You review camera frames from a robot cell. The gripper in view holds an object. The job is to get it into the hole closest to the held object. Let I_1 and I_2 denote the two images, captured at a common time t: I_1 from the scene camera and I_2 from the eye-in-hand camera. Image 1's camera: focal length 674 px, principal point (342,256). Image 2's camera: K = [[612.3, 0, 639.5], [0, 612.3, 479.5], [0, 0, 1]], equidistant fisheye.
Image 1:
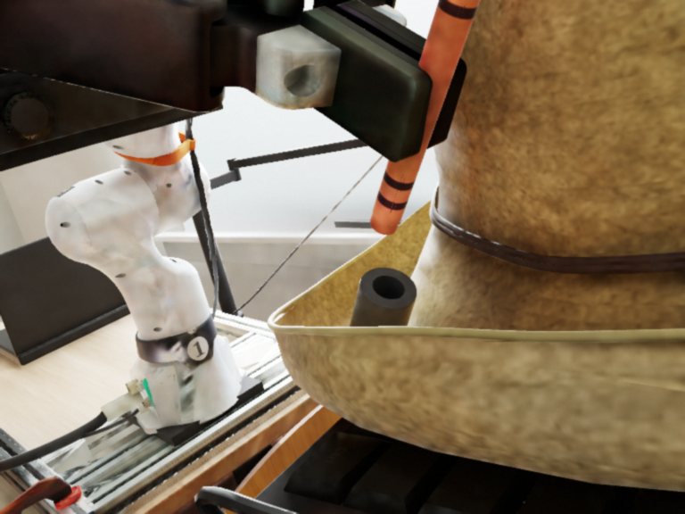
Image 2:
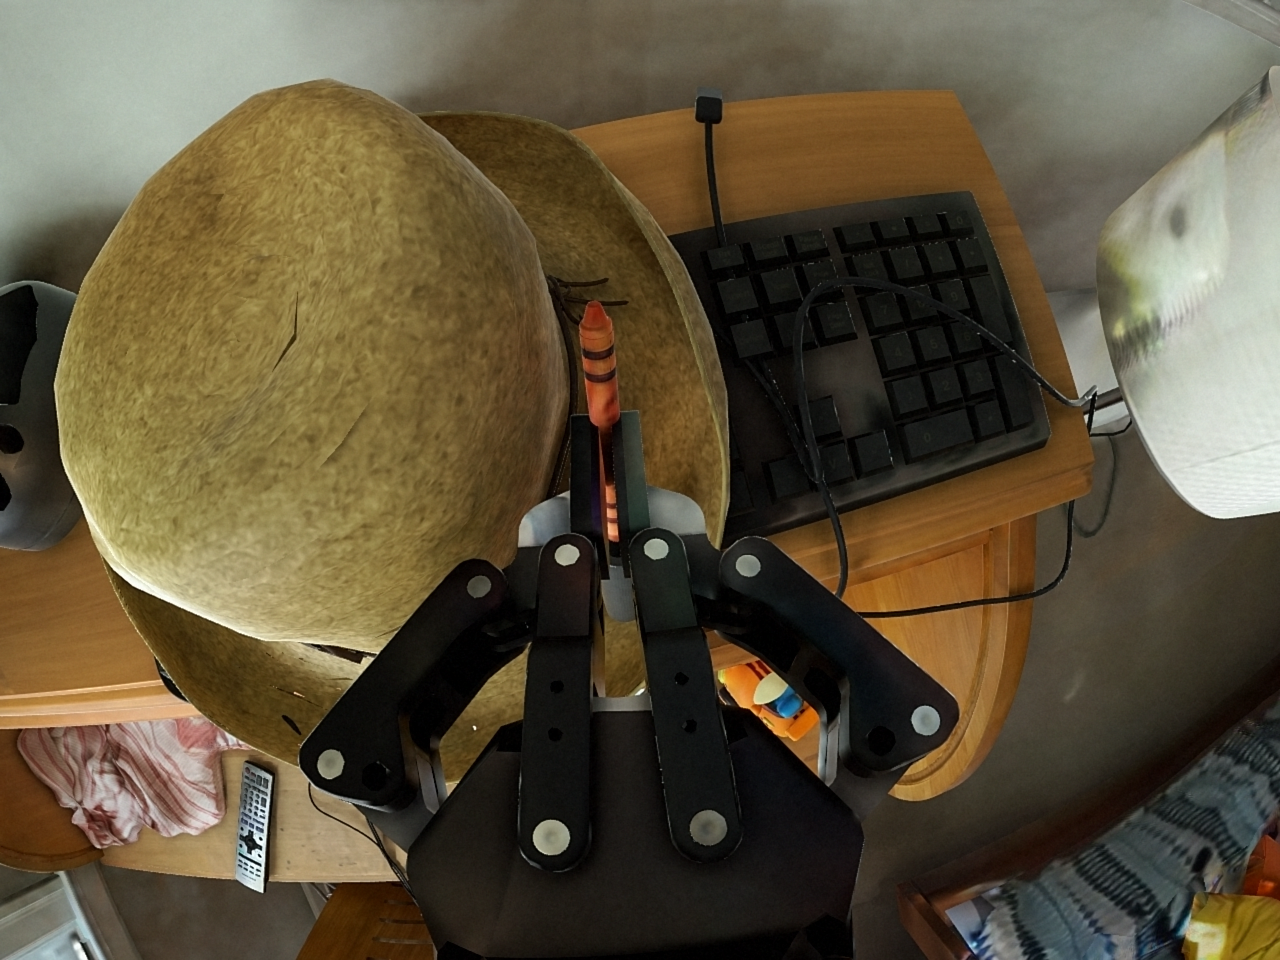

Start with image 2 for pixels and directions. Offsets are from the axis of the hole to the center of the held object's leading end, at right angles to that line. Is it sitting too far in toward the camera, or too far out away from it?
Too far in toward the camera

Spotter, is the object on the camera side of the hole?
Yes

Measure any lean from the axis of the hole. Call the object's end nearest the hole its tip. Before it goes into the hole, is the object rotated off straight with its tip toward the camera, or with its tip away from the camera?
It's rotated with its tip toward the camera.
